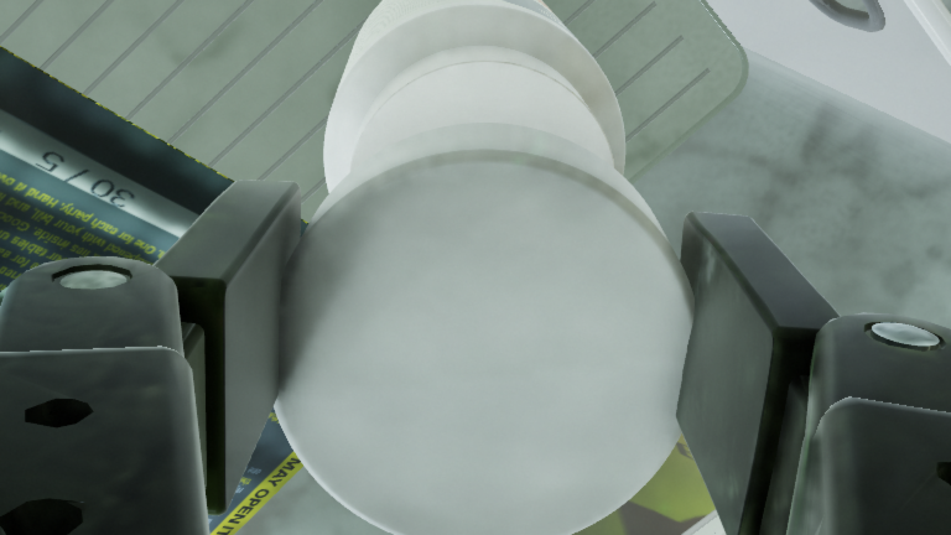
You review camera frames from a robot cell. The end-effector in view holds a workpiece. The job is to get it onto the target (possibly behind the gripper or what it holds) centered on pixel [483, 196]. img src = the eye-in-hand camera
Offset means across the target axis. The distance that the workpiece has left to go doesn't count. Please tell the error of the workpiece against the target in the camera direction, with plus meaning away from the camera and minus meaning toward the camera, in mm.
+3.7 mm

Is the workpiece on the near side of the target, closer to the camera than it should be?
No

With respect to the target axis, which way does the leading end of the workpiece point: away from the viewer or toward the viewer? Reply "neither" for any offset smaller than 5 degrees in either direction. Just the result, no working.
neither

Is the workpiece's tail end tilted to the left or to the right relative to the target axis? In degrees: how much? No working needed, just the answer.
3 degrees left

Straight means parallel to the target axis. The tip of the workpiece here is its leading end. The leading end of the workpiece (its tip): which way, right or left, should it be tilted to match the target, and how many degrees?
Left, 3°

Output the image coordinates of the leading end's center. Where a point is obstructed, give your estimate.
[483, 314]

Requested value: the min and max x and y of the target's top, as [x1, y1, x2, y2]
[348, 61, 617, 320]

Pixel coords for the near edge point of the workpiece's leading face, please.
[450, 123]

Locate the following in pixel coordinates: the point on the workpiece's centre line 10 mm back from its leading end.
[482, 346]

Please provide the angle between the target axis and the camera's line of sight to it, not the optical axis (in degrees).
17

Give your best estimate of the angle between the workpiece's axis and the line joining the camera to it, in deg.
21

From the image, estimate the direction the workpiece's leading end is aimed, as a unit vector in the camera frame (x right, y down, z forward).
[0.01, -0.32, 0.95]

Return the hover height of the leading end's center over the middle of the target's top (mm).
36.0

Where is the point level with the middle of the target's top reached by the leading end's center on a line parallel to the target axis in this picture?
[469, 222]

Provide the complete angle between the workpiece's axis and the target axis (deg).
4
